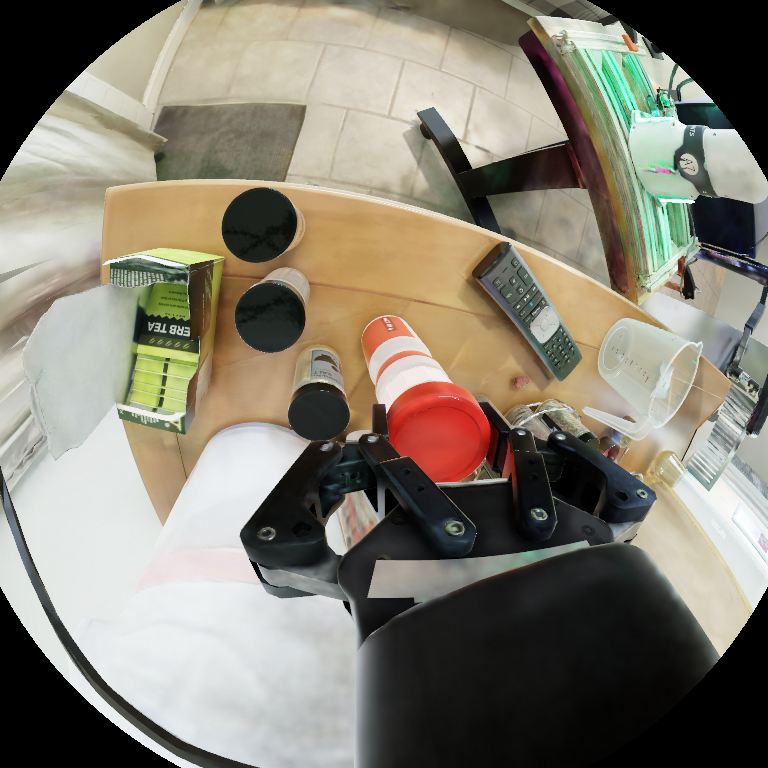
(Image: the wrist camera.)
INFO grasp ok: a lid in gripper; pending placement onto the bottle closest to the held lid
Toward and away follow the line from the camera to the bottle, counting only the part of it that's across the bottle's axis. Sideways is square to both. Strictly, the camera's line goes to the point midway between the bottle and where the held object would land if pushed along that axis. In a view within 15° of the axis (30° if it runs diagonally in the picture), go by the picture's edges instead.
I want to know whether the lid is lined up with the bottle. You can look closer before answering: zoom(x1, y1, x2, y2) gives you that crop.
zoom(330, 340, 510, 520)
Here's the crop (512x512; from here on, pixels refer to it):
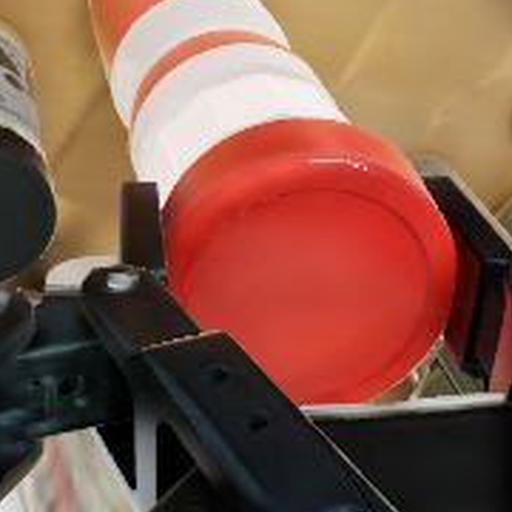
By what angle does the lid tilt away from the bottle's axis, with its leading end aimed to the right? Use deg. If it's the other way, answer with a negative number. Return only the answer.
6.3
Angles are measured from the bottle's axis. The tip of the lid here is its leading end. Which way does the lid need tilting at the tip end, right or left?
Left
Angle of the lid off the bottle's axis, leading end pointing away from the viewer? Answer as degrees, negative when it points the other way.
13.4
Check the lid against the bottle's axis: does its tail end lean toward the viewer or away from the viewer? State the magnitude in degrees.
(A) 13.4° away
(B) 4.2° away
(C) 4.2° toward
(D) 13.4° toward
D
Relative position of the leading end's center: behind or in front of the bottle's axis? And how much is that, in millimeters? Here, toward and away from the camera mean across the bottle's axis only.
1.9 mm in front
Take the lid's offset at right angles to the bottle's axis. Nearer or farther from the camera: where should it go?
farther
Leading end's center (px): [295, 249]
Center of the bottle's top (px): [271, 210]
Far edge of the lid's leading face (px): [346, 351]
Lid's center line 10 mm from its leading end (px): [303, 275]
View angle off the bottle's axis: 39.4°
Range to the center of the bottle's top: 17.8 cm
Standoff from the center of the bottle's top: 16.2 mm
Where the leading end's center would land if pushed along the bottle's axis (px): [270, 203]
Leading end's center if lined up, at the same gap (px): [296, 257]
